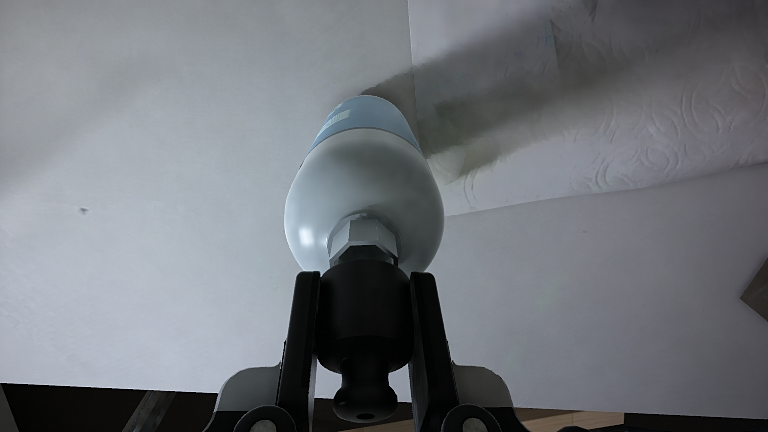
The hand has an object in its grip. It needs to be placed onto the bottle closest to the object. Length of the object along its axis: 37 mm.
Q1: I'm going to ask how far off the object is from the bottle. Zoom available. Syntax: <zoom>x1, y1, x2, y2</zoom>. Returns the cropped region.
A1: <zoom>240, 182, 490, 432</zoom>
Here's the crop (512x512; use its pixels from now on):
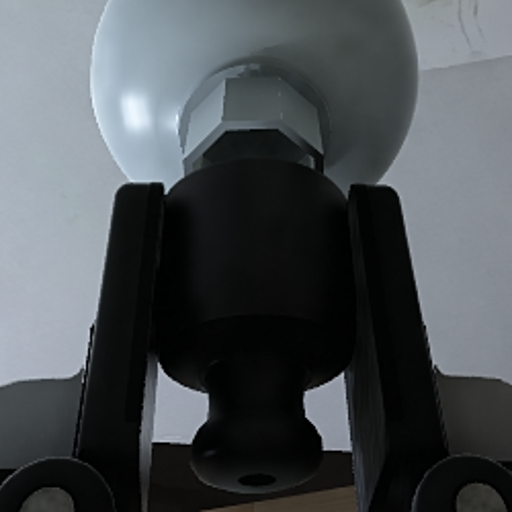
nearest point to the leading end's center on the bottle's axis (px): (254, 204)
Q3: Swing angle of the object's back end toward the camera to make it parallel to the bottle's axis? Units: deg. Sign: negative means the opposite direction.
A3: 23.8
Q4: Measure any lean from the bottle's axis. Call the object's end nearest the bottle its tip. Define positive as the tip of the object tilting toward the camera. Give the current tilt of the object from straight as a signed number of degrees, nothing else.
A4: 23.8
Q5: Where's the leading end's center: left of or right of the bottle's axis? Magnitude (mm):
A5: 0 mm
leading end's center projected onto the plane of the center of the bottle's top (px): (255, 189)
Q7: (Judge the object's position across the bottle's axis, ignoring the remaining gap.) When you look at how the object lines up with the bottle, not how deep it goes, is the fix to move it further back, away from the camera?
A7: No
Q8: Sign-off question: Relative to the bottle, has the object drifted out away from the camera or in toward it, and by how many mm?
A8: Out away from the camera, 1 mm
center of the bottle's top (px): (254, 182)
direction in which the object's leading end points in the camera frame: [-0.04, -0.73, 0.68]
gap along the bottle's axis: 6 mm
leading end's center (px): (254, 211)
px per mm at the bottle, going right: 6.6
